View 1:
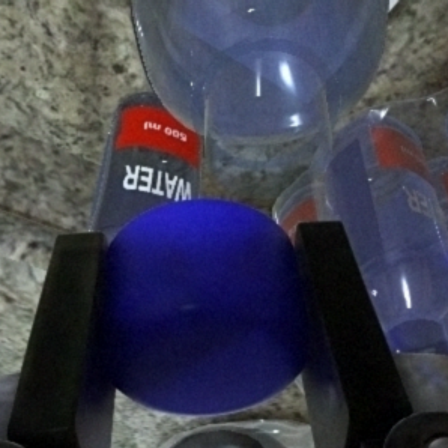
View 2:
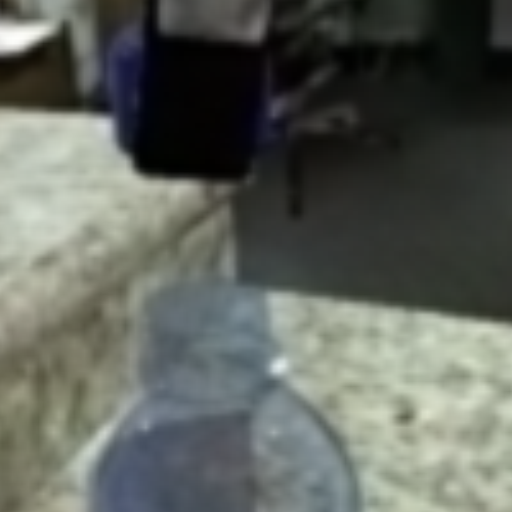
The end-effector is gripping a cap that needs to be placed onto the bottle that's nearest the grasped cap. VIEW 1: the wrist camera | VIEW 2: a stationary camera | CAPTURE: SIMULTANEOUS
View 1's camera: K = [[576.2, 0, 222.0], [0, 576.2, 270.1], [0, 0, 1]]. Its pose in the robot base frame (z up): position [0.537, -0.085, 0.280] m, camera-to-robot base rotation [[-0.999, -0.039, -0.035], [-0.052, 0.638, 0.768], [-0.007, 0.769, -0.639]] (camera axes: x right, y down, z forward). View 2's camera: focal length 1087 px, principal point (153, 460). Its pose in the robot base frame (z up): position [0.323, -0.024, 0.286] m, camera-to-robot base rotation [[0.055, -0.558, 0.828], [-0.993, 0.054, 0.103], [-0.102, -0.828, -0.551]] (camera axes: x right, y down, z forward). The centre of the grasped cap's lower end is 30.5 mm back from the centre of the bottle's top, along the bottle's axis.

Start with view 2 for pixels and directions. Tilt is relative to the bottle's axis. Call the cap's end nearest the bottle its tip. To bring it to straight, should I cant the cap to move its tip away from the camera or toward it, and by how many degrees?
Tip toward the camera, 4°
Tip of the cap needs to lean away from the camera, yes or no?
No
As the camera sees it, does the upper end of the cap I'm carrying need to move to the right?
No
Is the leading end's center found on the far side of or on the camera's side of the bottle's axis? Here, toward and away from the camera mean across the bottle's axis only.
far side
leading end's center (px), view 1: (200, 269)
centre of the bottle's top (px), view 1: (267, 151)
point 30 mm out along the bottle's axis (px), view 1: (274, 268)
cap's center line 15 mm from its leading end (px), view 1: (205, 345)
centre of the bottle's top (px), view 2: (205, 301)
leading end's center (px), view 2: (192, 135)
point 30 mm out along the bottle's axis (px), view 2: (193, 157)
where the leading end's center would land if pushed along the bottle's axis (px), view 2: (204, 277)
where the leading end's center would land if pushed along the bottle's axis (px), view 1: (205, 150)
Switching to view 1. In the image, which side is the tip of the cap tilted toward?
Left
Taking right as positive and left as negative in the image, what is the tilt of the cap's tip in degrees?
-4°
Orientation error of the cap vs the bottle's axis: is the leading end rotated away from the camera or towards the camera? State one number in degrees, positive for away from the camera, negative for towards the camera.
2
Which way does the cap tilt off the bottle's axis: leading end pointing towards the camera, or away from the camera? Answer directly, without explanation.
away
